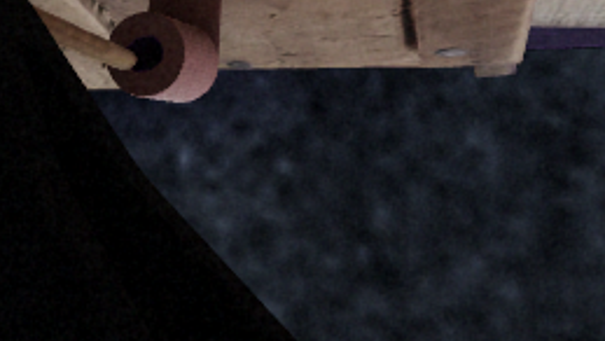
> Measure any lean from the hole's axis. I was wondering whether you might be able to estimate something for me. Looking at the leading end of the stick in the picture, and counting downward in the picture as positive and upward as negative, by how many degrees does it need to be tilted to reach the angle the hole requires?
-4.2°
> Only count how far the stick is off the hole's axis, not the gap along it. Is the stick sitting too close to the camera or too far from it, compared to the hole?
Too far
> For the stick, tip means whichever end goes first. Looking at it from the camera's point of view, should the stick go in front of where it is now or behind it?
front
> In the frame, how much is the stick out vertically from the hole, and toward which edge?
2 mm, toward the bottom edge
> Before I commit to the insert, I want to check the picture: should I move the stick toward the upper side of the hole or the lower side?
Move it toward the upper side in the picture.
